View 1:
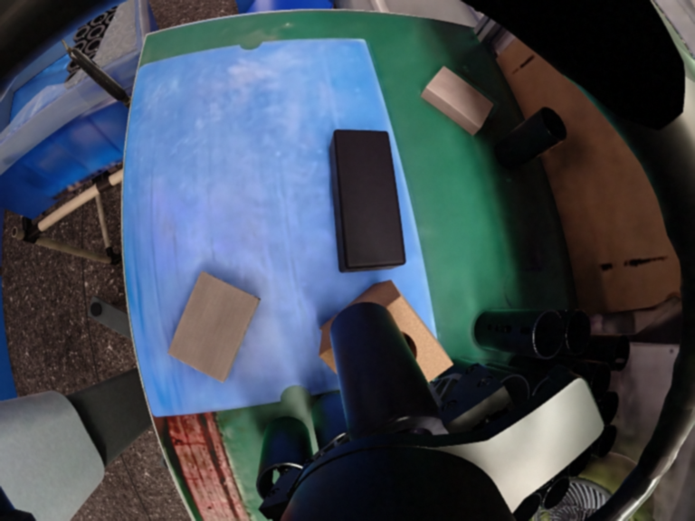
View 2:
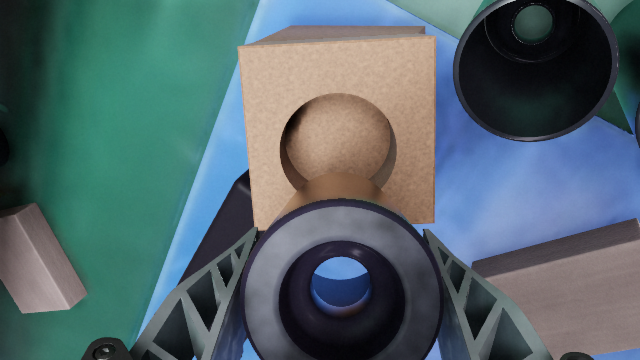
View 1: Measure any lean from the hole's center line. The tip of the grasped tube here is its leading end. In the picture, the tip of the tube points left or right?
left
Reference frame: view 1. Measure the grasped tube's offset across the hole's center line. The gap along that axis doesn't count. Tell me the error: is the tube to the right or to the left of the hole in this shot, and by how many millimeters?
To the left, 14.1 millimeters
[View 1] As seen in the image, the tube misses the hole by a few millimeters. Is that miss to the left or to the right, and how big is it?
To the left, 14.1 mm
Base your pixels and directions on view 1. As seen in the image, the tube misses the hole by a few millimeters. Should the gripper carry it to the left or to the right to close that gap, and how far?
To the right, 14.1 mm
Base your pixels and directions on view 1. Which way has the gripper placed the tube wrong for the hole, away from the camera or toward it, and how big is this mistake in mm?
Toward the camera, 31.8 mm.
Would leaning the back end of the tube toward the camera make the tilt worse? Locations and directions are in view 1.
No
